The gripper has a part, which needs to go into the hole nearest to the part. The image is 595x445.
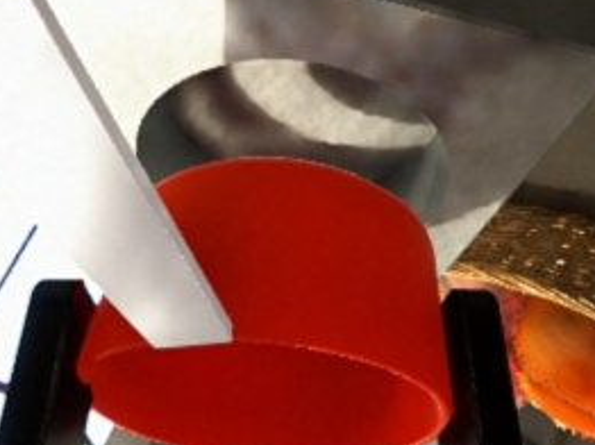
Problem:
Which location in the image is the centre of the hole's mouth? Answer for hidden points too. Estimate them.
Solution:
[291, 176]
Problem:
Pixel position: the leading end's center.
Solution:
[281, 240]
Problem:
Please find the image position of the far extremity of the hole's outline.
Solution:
[281, 255]
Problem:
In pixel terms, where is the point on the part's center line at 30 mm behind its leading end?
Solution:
[264, 392]
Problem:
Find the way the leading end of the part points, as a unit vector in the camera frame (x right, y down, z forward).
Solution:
[0.07, -0.77, 0.63]
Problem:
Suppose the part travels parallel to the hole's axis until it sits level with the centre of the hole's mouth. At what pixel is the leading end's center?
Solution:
[288, 192]
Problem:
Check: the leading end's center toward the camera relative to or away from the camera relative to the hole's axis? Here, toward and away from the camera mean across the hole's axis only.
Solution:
away
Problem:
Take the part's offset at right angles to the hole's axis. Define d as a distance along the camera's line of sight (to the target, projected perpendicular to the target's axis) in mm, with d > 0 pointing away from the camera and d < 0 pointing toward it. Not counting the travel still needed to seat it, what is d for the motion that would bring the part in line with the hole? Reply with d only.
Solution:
-5.8
